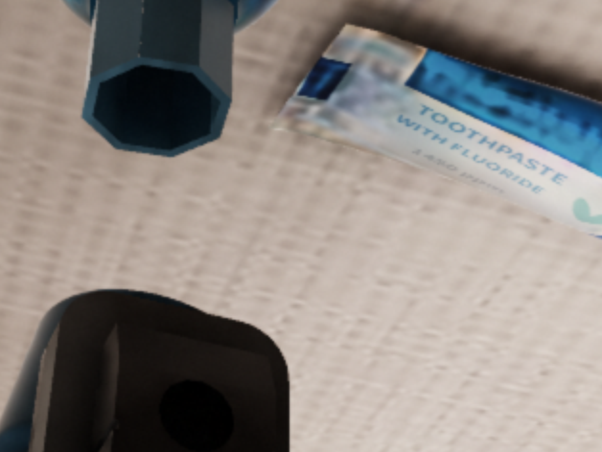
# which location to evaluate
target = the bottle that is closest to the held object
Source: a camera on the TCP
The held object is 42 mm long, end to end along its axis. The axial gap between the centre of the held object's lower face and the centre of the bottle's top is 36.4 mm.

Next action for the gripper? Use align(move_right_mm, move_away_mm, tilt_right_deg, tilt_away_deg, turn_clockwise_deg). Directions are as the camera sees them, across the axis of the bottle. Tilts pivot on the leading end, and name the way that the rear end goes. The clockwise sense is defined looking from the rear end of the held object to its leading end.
align(-1.6, 2.2, 12, 4, 0)
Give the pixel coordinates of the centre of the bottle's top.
(155, 109)
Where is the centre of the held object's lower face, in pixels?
(148, 358)
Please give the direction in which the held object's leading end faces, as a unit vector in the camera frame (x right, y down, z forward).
[0.24, -0.65, 0.73]
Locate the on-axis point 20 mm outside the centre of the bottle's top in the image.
(143, 241)
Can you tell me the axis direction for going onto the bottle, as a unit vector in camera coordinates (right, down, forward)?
[0.04, -0.72, 0.69]
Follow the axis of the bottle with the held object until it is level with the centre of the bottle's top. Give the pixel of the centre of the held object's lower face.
(168, 98)
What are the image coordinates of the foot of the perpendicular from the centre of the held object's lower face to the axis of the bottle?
(133, 367)
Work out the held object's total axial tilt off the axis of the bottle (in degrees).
12°
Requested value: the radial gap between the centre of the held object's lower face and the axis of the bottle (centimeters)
0.27 cm
